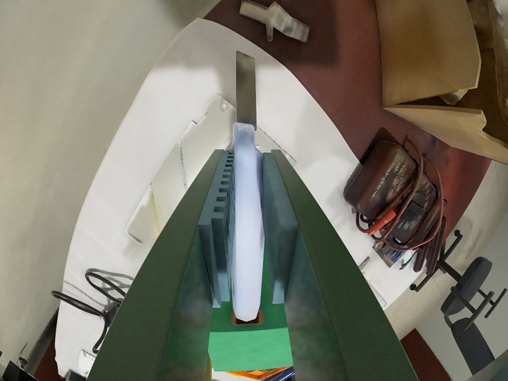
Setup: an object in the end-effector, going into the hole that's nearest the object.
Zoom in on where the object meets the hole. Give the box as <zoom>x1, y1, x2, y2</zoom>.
<zoom>190, 250, 290, 350</zoom>
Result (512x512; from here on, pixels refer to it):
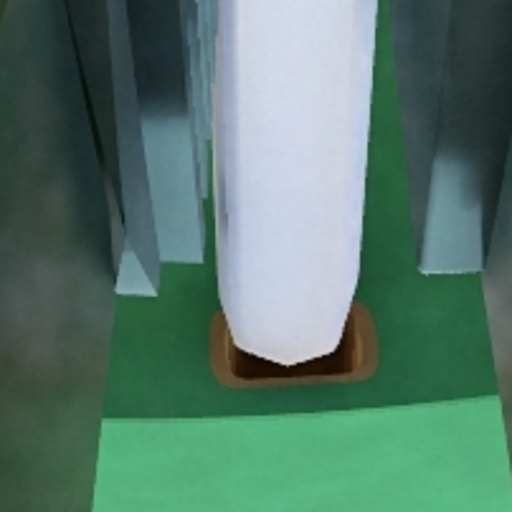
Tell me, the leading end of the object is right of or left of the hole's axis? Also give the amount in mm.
0 mm
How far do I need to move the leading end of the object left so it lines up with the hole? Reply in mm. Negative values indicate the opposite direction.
0
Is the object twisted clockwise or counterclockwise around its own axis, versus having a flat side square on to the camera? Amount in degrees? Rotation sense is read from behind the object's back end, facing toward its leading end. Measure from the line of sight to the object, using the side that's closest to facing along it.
counterclockwise, 6 degrees
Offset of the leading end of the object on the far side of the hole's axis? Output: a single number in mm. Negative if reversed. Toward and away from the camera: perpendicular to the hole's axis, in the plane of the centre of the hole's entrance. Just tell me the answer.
-1
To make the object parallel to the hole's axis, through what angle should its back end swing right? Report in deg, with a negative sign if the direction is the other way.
-1
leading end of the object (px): [290, 342]
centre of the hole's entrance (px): [293, 342]
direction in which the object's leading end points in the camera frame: [-0.03, 0.95, 0.31]
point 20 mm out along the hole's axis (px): [291, 216]
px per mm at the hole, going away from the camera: 7.2
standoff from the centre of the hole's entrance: 1 mm
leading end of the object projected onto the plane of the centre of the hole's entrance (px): [290, 346]
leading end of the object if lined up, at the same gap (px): [293, 338]
